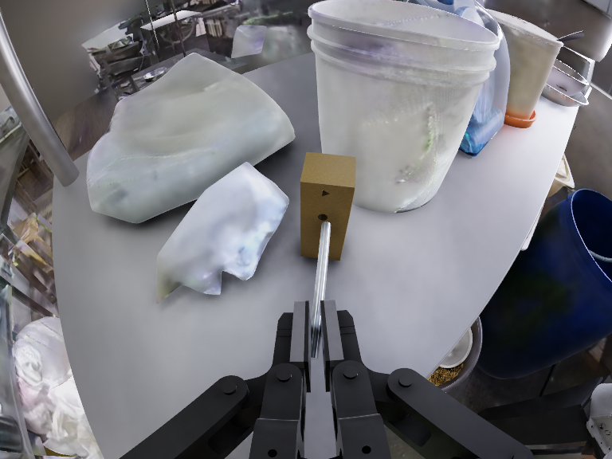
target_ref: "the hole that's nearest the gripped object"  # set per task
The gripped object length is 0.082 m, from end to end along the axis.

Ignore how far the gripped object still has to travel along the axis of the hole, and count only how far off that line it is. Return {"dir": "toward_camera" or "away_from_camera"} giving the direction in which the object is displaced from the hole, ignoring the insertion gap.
{"dir": "toward_camera"}

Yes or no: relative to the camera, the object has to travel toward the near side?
No

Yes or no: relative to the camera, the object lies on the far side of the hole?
No

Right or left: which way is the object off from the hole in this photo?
It's off to the right.

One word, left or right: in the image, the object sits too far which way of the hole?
right

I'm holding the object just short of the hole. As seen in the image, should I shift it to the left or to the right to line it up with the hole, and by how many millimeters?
To the left, 2.7 mm
